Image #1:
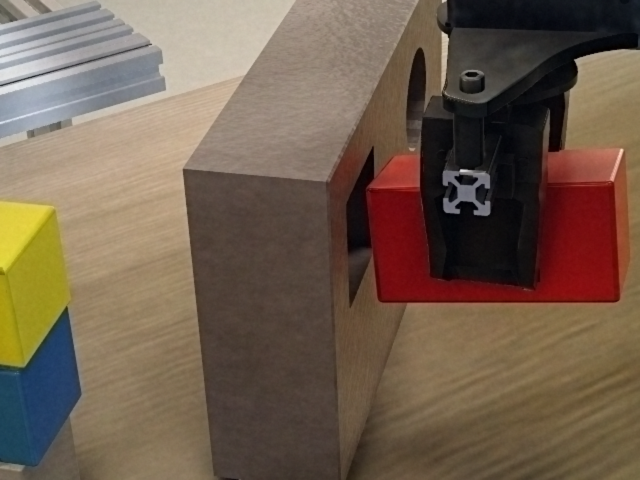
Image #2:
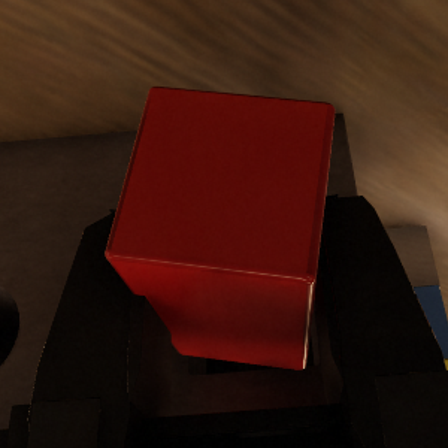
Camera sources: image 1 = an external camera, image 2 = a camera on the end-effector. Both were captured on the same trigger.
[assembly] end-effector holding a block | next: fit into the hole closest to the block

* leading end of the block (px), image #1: x=383, y=227
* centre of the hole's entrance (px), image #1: x=361, y=226
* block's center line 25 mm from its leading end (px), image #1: x=478, y=225
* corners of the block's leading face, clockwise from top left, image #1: x=392, y=154, x=402, y=262, x=375, y=303, x=362, y=188
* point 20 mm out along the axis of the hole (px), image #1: x=437, y=233
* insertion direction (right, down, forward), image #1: [-0.97, -0.10, 0.23]
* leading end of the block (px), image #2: x=250, y=301
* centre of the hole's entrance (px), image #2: x=251, y=310
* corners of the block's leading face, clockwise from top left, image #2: x=201, y=237, x=319, y=251, x=305, y=372, x=177, y=354
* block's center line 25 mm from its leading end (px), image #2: x=242, y=263
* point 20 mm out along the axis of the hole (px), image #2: x=244, y=272
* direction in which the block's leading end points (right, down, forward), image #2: [0.03, 0.39, 0.92]
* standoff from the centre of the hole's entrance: 6.0 mm
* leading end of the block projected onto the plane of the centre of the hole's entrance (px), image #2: x=252, y=311
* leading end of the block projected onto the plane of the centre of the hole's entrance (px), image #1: x=361, y=225
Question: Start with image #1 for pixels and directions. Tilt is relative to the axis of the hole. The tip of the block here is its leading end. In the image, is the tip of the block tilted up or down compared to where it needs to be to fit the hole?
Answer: down
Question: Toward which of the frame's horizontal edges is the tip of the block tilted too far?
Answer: Toward the bottom edge
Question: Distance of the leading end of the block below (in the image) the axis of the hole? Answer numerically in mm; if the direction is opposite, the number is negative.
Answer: -0.3
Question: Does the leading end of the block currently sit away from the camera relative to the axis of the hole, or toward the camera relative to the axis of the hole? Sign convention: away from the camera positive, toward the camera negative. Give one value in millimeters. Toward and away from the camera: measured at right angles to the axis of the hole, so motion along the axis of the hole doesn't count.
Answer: -0.5
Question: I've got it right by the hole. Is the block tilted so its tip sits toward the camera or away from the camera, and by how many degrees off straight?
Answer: Tip away from the camera, 5°
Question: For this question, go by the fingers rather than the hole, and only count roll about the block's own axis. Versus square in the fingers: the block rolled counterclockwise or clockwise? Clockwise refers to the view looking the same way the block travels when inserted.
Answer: clockwise
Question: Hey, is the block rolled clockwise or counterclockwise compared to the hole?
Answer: clockwise
